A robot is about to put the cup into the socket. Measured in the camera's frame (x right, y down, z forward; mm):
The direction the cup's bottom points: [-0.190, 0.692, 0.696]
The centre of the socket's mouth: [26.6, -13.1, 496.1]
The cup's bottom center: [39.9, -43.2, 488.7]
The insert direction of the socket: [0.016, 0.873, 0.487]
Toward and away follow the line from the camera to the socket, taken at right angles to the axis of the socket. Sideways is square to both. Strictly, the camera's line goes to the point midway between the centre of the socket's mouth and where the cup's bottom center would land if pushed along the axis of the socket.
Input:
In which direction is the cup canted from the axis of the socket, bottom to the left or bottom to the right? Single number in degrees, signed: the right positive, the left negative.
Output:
-13

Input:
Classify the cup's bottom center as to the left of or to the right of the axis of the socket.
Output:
right

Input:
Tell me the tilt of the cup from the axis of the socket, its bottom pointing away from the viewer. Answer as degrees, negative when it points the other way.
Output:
+15

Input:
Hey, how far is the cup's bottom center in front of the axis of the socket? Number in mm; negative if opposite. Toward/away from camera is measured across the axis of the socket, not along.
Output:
-9
